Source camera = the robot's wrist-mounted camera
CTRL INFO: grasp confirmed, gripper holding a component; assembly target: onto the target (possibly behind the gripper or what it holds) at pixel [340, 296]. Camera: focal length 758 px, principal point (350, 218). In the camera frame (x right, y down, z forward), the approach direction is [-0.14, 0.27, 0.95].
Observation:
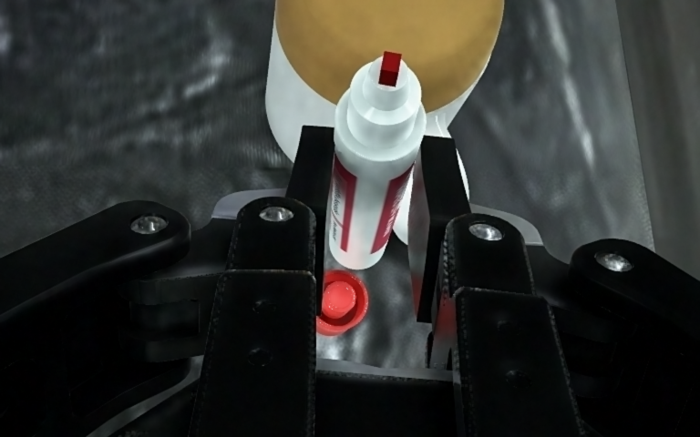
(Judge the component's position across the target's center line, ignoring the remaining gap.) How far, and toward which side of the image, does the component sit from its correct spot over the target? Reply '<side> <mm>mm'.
right 4.6mm
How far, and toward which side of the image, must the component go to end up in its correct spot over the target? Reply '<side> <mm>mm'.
left 4.6mm
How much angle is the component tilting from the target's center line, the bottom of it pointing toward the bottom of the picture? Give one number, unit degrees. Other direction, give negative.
0
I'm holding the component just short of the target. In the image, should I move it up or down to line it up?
down
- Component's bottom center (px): (357, 242)
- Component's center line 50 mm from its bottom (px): (367, 190)
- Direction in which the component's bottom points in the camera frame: [-0.04, 0.28, 0.96]
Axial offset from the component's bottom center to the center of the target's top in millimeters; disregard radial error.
Hard to tell from nearly end-on: roughly 0 to 20 mm. A side view would settle it.
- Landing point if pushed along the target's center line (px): (355, 245)
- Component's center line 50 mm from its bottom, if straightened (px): (388, 192)
